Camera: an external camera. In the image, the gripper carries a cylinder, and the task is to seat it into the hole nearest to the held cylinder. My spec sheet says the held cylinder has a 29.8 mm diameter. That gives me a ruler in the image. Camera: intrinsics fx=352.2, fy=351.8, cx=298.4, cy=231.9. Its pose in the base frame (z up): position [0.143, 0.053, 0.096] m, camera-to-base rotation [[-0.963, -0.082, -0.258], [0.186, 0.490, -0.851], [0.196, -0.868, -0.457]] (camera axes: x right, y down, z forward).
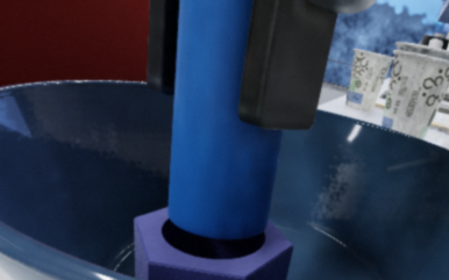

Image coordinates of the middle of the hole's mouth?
(215, 231)
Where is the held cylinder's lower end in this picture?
(219, 217)
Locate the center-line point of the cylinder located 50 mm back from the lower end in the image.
(240, 37)
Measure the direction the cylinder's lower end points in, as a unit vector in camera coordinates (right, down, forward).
[-0.20, 0.89, 0.40]
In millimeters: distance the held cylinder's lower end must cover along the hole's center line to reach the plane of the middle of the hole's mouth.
3 mm
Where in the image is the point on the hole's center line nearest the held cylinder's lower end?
(216, 223)
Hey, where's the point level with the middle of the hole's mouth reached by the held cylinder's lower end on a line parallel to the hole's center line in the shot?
(218, 225)
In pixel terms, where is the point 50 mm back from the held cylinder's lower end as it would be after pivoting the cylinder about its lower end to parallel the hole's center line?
(238, 36)
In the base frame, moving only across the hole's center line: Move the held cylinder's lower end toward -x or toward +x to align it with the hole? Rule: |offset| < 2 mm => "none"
none
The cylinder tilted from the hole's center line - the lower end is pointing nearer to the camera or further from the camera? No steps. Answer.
nearer
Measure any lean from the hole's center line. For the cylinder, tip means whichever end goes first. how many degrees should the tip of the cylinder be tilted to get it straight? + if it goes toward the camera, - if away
-3°
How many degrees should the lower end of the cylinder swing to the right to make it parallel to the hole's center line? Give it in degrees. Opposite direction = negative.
+1
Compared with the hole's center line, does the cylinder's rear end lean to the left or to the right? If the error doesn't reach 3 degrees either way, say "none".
none
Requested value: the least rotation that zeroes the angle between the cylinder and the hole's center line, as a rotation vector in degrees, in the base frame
[-3, 1, 0]
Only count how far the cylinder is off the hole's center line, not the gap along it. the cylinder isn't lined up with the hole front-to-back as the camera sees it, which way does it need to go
forward, toward the camera
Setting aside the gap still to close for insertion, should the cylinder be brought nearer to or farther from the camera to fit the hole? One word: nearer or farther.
nearer
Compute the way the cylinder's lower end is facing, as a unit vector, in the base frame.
[0.02, 0.06, -1.00]
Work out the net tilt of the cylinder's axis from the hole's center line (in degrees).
3 degrees
